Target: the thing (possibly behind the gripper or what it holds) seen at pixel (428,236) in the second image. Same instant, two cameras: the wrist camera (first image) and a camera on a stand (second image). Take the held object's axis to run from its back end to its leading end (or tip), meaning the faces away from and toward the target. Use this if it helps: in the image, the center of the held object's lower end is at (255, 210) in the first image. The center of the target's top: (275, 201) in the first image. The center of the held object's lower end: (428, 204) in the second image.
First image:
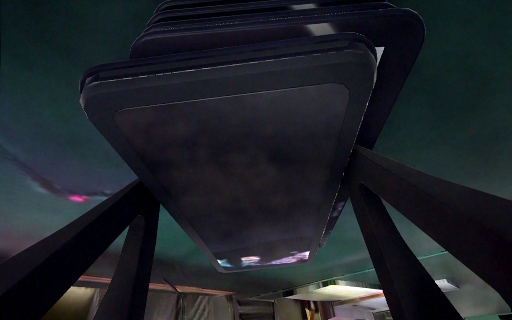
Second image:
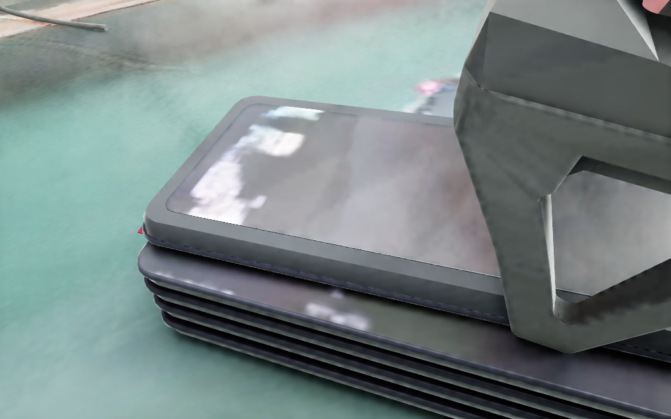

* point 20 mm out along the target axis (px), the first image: (280, 240)
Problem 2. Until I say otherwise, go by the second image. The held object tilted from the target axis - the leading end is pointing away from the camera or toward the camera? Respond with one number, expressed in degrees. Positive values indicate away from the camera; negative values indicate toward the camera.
1
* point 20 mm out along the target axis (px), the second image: (429, 183)
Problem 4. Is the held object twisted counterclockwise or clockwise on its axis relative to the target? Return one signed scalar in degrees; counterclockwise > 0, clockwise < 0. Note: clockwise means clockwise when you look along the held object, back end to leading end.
2
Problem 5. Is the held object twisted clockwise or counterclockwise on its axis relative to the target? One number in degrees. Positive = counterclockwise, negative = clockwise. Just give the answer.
2
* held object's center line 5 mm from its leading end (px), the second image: (429, 192)
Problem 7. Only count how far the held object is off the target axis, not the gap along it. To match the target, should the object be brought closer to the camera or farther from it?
Closer
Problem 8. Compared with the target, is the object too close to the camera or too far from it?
Too far
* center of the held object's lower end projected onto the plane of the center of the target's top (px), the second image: (428, 211)
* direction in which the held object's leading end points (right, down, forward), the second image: [0.10, 0.73, 0.68]
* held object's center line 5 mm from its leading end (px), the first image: (256, 219)
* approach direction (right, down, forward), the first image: [-0.05, -0.78, 0.62]
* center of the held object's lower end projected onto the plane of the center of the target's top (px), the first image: (255, 205)
